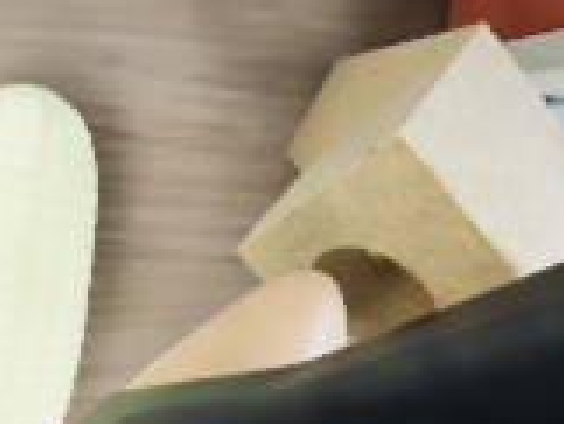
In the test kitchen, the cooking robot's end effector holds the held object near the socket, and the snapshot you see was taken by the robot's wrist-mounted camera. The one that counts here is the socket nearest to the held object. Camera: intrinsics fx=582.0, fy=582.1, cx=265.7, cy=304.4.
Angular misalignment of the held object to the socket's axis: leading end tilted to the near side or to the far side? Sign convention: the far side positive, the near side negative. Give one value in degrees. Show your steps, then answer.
Leading end at [323, 278]
10 mm back along its center line: [291, 331]
If it were straight, that would be at [290, 324]
The difference has a component of 6.1 px to the far side
At about 3.87 px/mm, that's 6.1 / 3.87 = 1.6 mm
Its back end leans asin(1.6 / 10) = 9° that way, so its leading end points to the near side
Answer: -9
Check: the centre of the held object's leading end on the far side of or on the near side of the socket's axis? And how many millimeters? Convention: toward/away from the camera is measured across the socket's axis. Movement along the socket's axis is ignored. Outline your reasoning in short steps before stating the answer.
Leading end at [323, 278], socket at [370, 303]
Gap along the axis ≈ 11.1 mm
Pushed straight in, it lands at [355, 233]
Its miss has a component of 50.0 px to the near side
Scale that way ≈ 4.0 px/mm
Offset = 50.0 / 4.0 = 12.5 mm
Answer: near side, 12.5 mm
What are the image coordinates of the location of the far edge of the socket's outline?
[346, 335]
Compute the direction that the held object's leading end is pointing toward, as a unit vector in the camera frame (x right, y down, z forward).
[0.49, -0.77, 0.41]
